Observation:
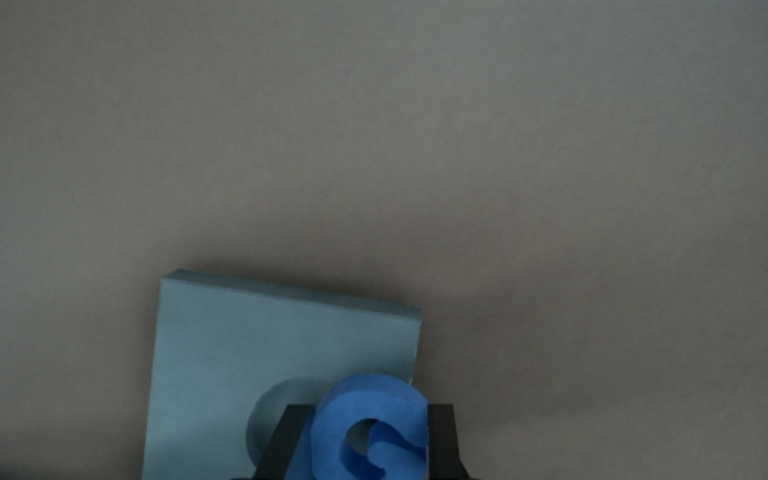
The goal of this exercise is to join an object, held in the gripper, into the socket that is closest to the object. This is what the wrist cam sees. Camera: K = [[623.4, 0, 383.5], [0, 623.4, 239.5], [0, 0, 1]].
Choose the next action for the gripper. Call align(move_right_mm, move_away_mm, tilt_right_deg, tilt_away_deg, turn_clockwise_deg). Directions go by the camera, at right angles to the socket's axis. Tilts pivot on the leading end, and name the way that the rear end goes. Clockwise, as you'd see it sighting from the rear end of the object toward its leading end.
align(-15.9, 9.3, -1, -1, 0)
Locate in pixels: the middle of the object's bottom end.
(372, 425)
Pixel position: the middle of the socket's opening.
(309, 435)
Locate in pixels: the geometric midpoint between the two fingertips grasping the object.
(371, 438)
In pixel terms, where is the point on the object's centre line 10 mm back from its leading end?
(370, 443)
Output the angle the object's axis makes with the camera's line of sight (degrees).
26°
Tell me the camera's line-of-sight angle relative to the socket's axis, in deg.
28°
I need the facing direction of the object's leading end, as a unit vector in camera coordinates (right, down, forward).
[0.05, -0.17, 0.98]
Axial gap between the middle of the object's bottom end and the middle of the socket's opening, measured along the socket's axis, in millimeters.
2.4 mm
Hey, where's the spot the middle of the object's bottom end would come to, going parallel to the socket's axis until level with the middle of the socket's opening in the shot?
(373, 421)
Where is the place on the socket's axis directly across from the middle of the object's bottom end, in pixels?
(307, 439)
